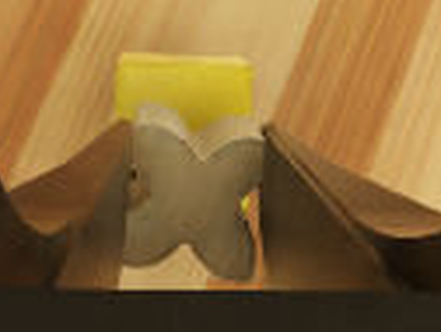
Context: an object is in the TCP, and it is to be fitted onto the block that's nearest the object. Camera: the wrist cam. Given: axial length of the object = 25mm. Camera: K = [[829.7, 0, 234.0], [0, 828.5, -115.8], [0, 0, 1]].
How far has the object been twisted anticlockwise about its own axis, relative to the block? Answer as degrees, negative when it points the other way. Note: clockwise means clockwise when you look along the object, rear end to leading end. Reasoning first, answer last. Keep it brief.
Across its leading end, its midline runs from [127, 160] to [248, 178]
Matched to the block, that would run from [126, 168] to [249, 170]
So it's rolled about 7° clockwise
Answer: -7
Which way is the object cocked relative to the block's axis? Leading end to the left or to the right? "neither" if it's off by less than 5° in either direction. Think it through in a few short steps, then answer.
Leading end at [188, 169]
20 mm back along its center line: [191, 194]
If it were straight, that would be at [193, 192]
The difference has a component of 1.7 px to the left
At about 5.7 px/mm, that's 1.7 / 5.7 = 0.3 mm
Its rear end leans asin(0.3 / 20) = 1° that way, so its leading end points to the right
Answer: neither
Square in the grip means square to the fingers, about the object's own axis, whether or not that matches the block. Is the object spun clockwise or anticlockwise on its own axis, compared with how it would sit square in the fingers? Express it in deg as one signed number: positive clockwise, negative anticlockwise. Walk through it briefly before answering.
Across its leading end, its midline runs from [127, 160] to [248, 178]
Square in the fingers, that would run from [126, 168] to [249, 170]
So it's rolled about 7° clockwise
Answer: 7
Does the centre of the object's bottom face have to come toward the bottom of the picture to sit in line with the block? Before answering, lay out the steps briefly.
Leading end at [188, 169], block at [183, 136]
Gap along the axis ≈ 3.0 mm
Pushed straight on, it lands at [187, 166]
Its miss has a component of 29.9 px toward the bottom of the picture
Scale that way ≈ 5.08 px/mm
Offset = 29.9 / 5.08 = 5.9 mm
Answer: No
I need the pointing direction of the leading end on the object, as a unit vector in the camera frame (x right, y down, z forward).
[-0.09, 0.12, 0.99]
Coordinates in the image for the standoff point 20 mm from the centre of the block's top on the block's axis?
[187, 154]
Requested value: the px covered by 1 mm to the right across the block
4.9
